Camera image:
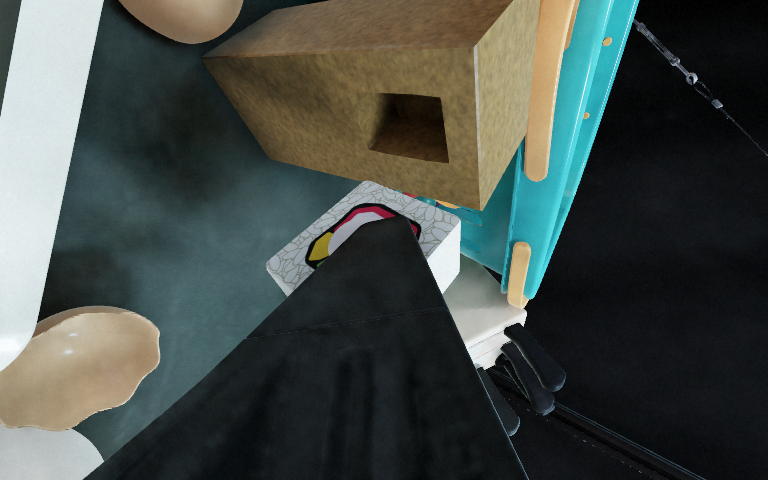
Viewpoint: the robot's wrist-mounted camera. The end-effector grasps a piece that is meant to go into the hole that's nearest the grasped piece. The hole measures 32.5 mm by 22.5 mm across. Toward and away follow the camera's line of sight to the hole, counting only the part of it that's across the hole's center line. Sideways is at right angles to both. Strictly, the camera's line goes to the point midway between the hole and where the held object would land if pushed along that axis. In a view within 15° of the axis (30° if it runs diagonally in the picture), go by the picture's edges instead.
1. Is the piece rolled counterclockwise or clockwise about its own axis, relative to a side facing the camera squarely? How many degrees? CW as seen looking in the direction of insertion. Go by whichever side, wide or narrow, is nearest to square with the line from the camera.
34° counterclockwise
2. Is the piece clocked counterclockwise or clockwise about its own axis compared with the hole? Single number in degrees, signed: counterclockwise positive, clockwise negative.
-3
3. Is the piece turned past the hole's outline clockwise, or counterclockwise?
clockwise
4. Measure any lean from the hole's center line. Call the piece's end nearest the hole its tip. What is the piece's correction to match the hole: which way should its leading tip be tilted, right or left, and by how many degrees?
Left, 9 degrees
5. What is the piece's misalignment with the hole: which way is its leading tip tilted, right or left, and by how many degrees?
Right, 9 degrees
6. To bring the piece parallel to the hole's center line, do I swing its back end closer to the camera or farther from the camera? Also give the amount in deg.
1° farther
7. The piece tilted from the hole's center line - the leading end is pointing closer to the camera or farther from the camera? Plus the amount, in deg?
1° farther
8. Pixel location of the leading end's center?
(413, 223)
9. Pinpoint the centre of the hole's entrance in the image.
(398, 128)
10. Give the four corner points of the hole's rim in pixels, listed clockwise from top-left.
(346, 91), (440, 95), (449, 164), (368, 150)
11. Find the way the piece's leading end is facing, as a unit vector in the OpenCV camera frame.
[0.64, -0.64, 0.43]
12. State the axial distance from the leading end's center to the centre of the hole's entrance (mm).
25
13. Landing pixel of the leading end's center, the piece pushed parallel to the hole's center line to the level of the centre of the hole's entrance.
(452, 165)
